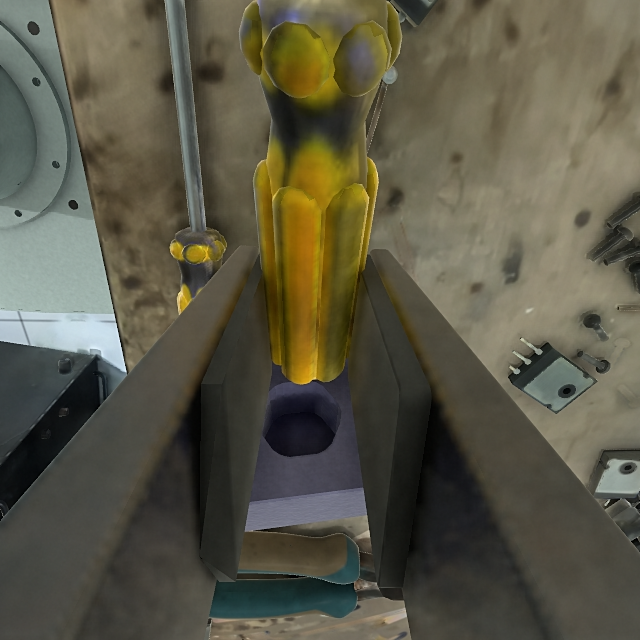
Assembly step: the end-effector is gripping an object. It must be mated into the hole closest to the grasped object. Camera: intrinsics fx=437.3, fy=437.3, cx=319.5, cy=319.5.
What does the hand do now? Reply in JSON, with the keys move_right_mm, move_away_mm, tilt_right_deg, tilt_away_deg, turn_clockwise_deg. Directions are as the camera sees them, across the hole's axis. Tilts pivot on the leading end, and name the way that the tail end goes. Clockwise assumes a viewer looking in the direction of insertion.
{"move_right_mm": -2.5, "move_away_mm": -10.4, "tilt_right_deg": -1, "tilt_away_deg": 0, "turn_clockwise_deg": 0}
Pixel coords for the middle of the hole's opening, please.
(299, 416)
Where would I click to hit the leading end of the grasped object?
(310, 357)
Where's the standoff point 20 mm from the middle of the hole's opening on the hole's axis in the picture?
(298, 368)
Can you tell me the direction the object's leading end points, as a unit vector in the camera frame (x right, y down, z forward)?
[-0.04, 0.64, 0.77]
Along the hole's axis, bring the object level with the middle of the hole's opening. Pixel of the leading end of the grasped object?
(309, 377)
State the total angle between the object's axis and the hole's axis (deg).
0.5°
